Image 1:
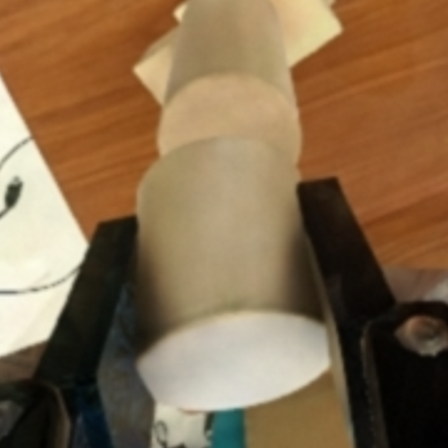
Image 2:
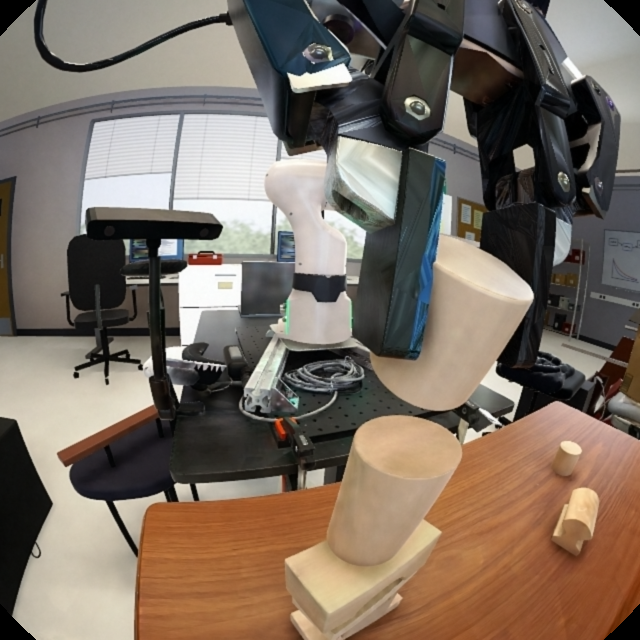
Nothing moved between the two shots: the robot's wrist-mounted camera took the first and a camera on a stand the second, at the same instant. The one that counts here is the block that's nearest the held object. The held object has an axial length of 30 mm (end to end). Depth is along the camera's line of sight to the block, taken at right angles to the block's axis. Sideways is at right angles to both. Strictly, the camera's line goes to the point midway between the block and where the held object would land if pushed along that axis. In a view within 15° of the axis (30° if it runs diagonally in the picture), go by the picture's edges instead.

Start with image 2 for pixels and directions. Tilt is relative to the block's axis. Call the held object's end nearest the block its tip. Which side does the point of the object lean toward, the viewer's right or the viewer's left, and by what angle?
The viewer's left, 16.3°

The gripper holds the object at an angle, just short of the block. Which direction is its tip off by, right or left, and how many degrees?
Left, 16.3 degrees

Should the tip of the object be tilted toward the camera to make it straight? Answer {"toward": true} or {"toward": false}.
{"toward": true}
